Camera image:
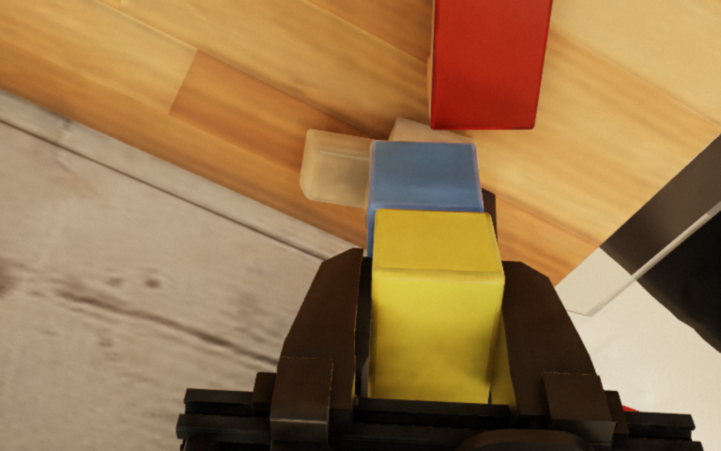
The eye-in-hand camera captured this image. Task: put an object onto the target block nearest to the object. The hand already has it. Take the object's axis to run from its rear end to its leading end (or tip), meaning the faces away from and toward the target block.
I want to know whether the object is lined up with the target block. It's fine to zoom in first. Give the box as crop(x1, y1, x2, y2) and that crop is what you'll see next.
crop(210, 81, 580, 451)
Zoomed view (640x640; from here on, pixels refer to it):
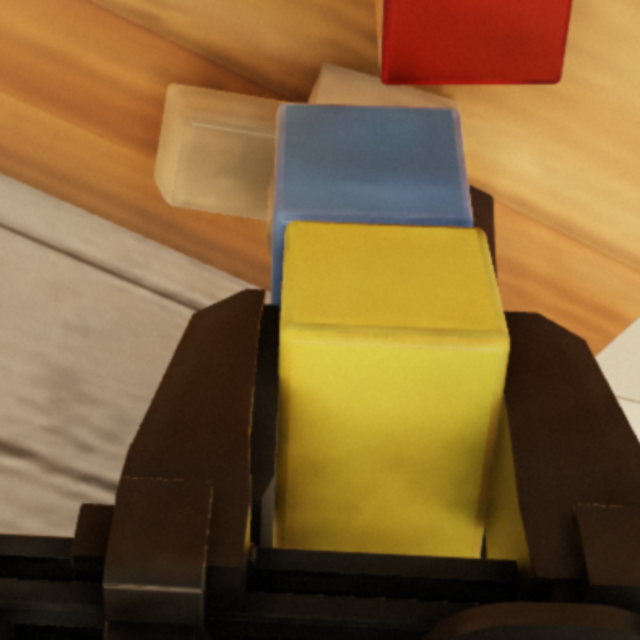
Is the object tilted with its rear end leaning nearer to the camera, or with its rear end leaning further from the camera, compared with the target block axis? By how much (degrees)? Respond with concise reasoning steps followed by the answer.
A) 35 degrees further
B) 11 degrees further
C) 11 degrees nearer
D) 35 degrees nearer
Leading end at (372, 392)
20 mm back along its center line: (376, 479)
If it were straight, that would be at (376, 497)
The difference has a component of 16.8 px nearer to the camera
At about 4.58 px/mm, that's 16.8 / 4.58 = 3.7 mm
Its rear end leans asin(3.7 / 20) = 11° that way, so its leading end points further from the camera
Final answer: C
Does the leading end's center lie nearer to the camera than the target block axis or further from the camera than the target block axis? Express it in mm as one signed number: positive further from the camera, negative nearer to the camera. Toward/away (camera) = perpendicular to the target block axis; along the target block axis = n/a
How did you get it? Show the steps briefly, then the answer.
Leading end at (372, 392), target block at (360, 367)
Gap along the axis ≈ 5.5 mm
Pushed straight on, it lands at (371, 365)
Its miss has a component of 0.9 px nearer to the camera
Scale that way ≈ 4.51 px/mm
Offset = 0.9 / 4.51 = 0.2 mm
Final answer: -0.2
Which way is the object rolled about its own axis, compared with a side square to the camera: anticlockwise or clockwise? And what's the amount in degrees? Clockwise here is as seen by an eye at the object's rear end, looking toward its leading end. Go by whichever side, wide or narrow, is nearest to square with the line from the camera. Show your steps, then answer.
Across its leading end, its midline runs from (279, 388) to (464, 396)
Square to the camera, that would run from (280, 396) to (465, 388)
So it's rolled about 6° clockwise
Final answer: 6 degrees clockwise
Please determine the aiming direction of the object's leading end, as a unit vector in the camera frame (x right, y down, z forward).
[0.04, -0.51, 0.86]
